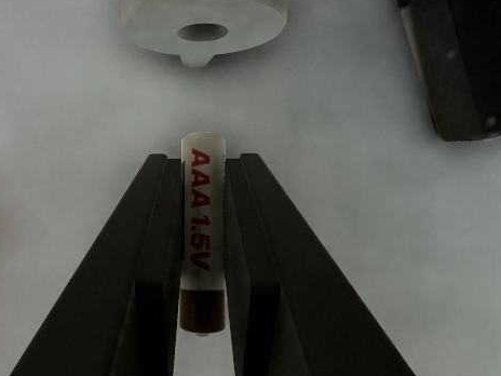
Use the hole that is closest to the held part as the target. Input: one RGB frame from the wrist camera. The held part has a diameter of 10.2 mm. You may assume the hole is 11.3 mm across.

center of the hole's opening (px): (202, 33)
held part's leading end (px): (203, 139)
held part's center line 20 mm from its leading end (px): (202, 223)
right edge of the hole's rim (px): (228, 32)
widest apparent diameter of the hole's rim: 52 px
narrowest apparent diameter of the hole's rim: 18 px
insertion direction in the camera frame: [-0.01, -0.98, -0.20]
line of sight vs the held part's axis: 69.2°
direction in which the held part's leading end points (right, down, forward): [0.01, -0.99, 0.13]
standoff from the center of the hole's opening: 22.7 mm
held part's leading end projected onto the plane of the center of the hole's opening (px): (203, 33)
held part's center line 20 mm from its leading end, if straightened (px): (202, 222)
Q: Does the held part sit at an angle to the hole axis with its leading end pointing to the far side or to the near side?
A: far side
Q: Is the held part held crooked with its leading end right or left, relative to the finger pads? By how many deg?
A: 0.2° right
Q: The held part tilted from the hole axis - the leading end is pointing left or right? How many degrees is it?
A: 0.2° right
